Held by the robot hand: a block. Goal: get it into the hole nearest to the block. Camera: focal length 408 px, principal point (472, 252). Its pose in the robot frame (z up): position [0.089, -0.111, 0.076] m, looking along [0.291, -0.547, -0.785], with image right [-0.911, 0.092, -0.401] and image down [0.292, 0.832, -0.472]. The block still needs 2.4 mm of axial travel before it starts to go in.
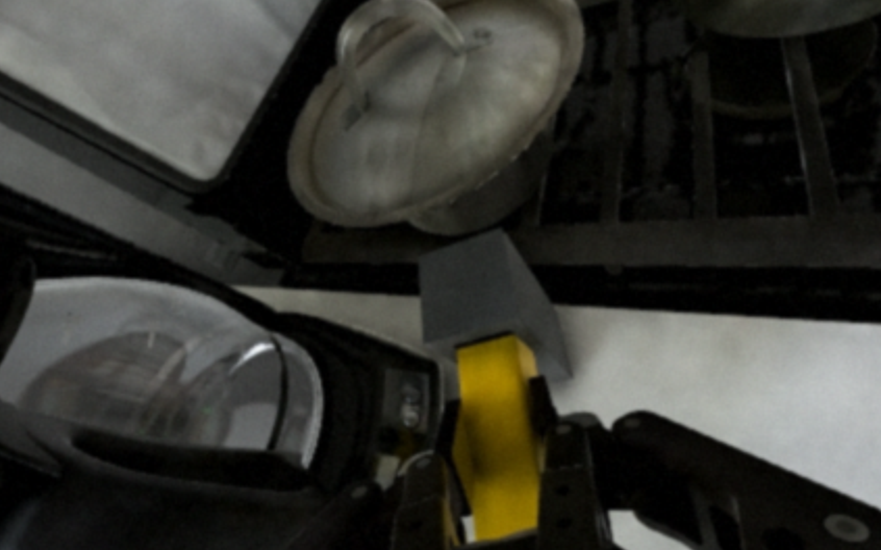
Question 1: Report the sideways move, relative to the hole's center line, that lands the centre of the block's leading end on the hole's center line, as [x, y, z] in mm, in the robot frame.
[2.0, 0.0, -1.4]
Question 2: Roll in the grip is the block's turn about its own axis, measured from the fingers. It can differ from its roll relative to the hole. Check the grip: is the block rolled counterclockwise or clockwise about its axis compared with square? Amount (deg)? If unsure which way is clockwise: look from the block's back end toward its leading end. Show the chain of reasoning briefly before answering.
Across its leading end, its midline runs from (468, 357) to (524, 342)
Square in the fingers, that would run from (466, 355) to (525, 344)
So it's rolled about 11° counterclockwise
Answer: counterclockwise, 11°
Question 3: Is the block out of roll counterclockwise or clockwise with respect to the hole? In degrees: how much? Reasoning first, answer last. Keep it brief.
Across its leading end, its midline runs from (468, 357) to (524, 342)
Matched to the hole, that would run from (468, 357) to (524, 342)
So it's rolled about 0°
Answer: 0°
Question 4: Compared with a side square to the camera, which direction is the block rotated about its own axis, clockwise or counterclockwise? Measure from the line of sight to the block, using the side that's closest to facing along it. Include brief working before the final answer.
Across its leading end, its midline runs from (468, 357) to (524, 342)
Square to the camera, that would run from (466, 354) to (525, 345)
So it's rolled about 18° counterclockwise
Answer: counterclockwise
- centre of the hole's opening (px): (492, 347)
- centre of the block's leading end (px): (496, 350)
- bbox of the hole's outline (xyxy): [451, 329, 529, 362]
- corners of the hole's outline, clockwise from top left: (451, 345), (510, 329), (529, 348), (476, 362)
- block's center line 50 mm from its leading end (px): (515, 478)
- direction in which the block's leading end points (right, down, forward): [-0.12, -0.83, 0.55]
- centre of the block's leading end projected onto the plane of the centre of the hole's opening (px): (495, 345)
